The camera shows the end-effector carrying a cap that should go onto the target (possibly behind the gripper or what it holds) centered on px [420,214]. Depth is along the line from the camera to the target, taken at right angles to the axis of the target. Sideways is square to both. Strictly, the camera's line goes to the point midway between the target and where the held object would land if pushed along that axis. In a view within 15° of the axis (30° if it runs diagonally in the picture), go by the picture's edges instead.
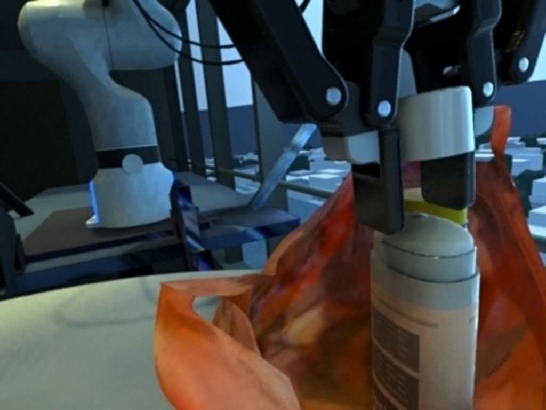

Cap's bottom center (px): (410, 155)
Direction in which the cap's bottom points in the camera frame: [0.17, 0.97, 0.18]
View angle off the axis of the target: 75°
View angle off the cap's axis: 84°
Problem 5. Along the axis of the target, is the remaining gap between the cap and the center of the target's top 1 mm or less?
No
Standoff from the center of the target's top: 24 mm
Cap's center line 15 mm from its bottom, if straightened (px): (411, 115)
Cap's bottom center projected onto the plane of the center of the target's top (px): (410, 215)
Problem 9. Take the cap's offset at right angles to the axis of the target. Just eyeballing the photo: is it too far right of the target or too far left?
It's too far left.
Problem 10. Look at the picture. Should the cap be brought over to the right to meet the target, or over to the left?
right
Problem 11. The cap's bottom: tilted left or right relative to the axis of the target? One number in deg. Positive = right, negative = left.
5
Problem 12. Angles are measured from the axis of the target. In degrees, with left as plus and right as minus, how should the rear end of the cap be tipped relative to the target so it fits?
-5°
